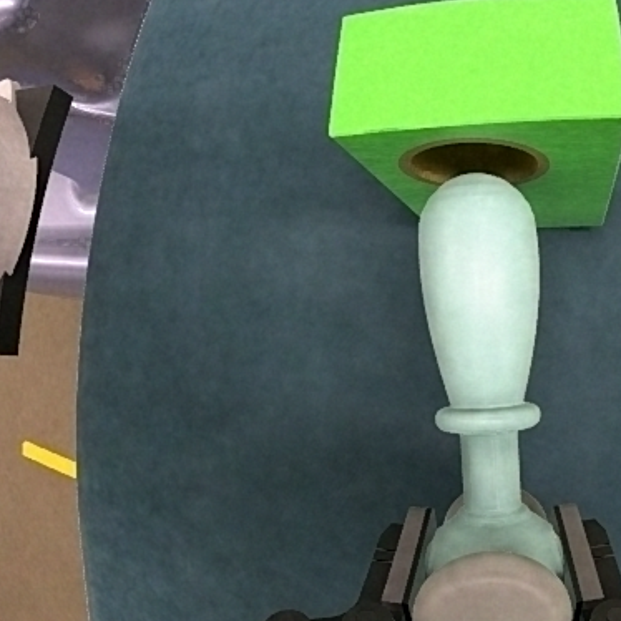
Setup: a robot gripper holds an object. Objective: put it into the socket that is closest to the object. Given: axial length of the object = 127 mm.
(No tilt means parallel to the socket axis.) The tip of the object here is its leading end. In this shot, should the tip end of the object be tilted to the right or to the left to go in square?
It should be tilted to the right.
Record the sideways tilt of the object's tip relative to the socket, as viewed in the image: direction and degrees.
Left, 4.0°
